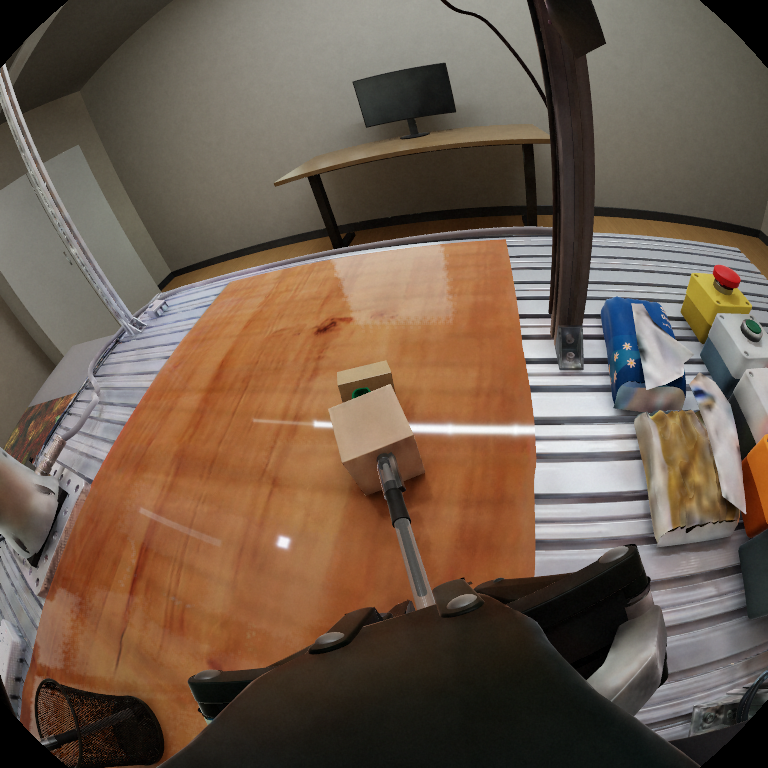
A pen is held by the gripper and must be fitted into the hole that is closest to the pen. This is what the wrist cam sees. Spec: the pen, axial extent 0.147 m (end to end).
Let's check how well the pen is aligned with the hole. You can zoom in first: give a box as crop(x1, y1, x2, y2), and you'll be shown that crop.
crop(300, 360, 450, 510)
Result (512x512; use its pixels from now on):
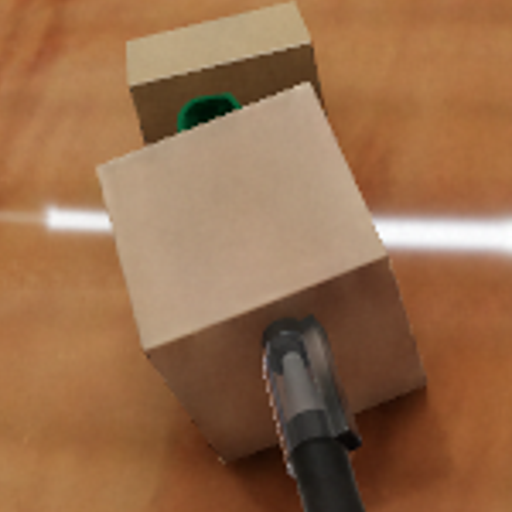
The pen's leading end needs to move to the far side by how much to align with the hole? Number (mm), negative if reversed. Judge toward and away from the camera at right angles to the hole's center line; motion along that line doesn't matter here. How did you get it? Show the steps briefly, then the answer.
Leading end at (290, 334), hole at (210, 119)
Gap along the axis ≈ 97.8 mm
Pushed straight in, it lands at (240, 134)
Its miss has a component of 21.3 px to the far side
Scale that way ≈ 3.08 px/mm
Offset = 21.3 / 3.08 = 6.9 mm
Answer: -6.9
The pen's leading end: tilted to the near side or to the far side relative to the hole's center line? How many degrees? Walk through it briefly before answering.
Leading end at (290, 334)
50 mm back along its center line: (335, 491)
If it were straight, that would be at (330, 491)
The difference has a component of 1.4 px to the far side
At about 3.74 px/mm, that's 1.4 / 3.74 = 0.4 mm
Its tail end leans asin(0.4 / 50) = 0° that way
Answer: 0°
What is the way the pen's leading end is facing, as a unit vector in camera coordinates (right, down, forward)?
[-0.16, -0.41, 0.90]
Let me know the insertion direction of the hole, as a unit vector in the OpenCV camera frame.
[-0.14, -0.41, 0.90]
